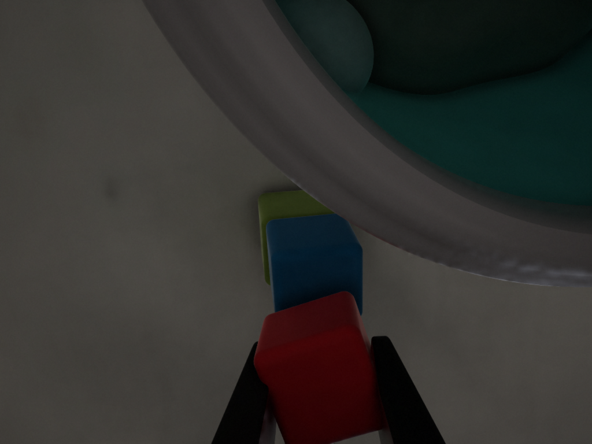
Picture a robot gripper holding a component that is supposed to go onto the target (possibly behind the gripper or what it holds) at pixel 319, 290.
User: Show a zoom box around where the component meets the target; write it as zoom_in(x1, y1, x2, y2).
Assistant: zoom_in(160, 164, 440, 444)
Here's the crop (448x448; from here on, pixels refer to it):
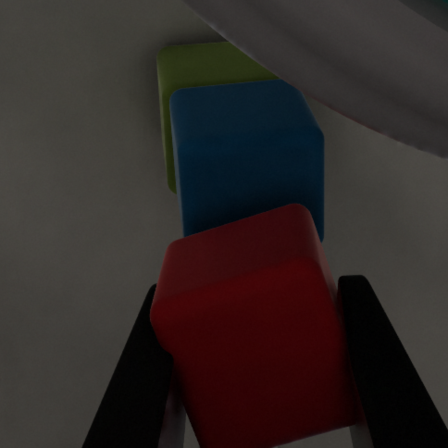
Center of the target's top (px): [255, 202]
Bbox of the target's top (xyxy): [181, 135, 325, 266]
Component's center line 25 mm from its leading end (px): [259, 366]
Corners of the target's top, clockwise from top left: [181, 149], [325, 135], [324, 252], [189, 266]
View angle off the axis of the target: 33°
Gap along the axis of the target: 14 mm
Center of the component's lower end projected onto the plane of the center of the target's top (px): [246, 240]
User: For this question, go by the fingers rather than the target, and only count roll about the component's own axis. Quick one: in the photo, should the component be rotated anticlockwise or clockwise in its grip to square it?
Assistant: It should be rotated clockwise in its grip.
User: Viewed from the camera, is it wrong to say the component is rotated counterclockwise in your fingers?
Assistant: No
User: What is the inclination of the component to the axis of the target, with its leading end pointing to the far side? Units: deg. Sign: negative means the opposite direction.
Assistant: 14
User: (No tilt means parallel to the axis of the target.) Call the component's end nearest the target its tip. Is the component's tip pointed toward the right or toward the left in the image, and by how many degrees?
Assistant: Toward the right, 6°
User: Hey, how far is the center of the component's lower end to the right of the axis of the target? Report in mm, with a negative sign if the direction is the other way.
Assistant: -3
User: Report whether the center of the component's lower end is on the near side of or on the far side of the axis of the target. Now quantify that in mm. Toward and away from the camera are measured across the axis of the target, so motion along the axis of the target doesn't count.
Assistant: Far side, 7 mm
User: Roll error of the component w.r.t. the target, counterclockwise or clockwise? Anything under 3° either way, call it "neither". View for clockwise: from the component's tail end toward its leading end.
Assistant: Counterclockwise
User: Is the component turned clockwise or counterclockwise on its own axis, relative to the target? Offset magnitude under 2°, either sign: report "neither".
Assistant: Counterclockwise
